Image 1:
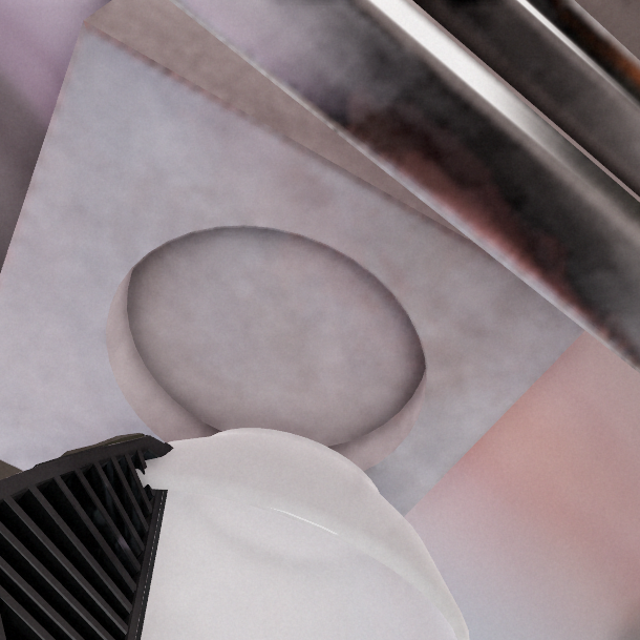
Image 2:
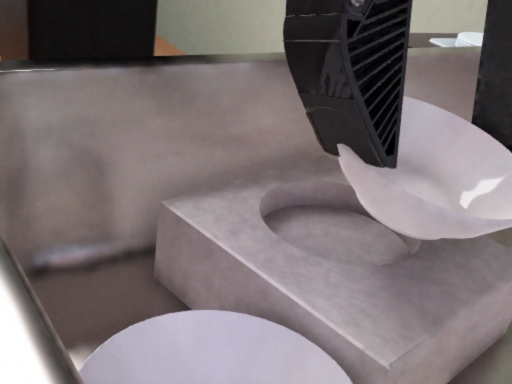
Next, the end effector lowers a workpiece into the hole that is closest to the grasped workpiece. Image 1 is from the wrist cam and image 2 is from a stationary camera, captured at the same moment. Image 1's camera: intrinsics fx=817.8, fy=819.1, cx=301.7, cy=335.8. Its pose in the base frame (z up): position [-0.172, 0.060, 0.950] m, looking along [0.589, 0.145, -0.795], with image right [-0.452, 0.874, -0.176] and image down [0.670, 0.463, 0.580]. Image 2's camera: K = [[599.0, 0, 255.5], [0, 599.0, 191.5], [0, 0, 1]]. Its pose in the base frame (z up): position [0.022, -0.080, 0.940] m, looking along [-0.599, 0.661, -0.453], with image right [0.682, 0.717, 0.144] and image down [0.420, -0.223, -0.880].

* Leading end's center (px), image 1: (286, 489)
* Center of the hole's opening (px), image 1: (262, 370)
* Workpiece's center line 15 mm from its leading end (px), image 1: (261, 564)
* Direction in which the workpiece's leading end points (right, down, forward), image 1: [0.26, -0.71, 0.65]
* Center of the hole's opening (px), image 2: (339, 218)
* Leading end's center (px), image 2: (403, 204)
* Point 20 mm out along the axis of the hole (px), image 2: (352, 167)
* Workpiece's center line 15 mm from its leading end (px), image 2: (422, 170)
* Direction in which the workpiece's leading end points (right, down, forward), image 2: [-0.29, 0.77, 0.57]
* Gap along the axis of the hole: 9 mm
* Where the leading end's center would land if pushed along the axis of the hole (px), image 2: (397, 226)
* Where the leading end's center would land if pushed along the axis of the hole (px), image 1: (295, 455)
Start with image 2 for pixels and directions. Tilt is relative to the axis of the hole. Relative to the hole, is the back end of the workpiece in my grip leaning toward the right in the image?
Yes
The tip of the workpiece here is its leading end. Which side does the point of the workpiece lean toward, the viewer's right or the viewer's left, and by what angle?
The viewer's left, 11°
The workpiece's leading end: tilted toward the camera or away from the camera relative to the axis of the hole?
Away
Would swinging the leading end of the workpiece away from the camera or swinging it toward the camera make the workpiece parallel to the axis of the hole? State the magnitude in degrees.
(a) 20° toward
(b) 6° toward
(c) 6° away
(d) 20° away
b
